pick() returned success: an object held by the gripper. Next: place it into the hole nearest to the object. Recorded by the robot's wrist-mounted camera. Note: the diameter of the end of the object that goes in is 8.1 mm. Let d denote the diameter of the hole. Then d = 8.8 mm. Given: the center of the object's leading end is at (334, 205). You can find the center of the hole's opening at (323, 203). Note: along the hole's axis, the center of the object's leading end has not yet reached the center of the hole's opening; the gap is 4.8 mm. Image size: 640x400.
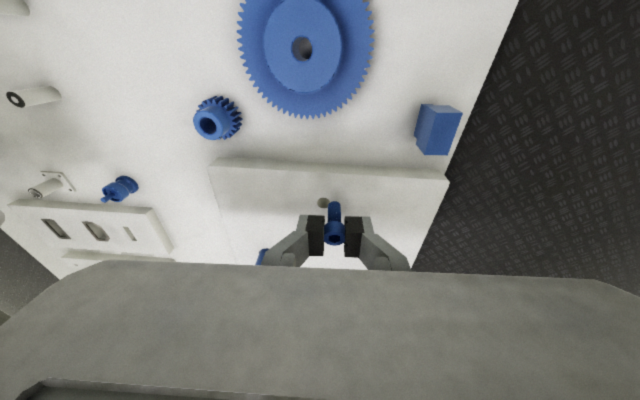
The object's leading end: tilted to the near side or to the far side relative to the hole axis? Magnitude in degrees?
near side, 5°

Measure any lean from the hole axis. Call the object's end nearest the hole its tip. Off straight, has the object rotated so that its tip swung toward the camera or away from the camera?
Toward the camera

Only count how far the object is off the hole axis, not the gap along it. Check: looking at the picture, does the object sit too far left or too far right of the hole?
Too far right

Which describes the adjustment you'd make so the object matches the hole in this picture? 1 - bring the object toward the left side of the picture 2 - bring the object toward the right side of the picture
1

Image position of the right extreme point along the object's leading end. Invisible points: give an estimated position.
(340, 205)

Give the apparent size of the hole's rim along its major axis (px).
13 px

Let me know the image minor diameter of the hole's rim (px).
10 px

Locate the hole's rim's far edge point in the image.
(323, 208)

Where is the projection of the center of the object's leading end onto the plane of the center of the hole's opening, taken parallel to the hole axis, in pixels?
(334, 201)

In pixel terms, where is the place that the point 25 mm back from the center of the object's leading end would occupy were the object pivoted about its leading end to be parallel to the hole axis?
(333, 232)
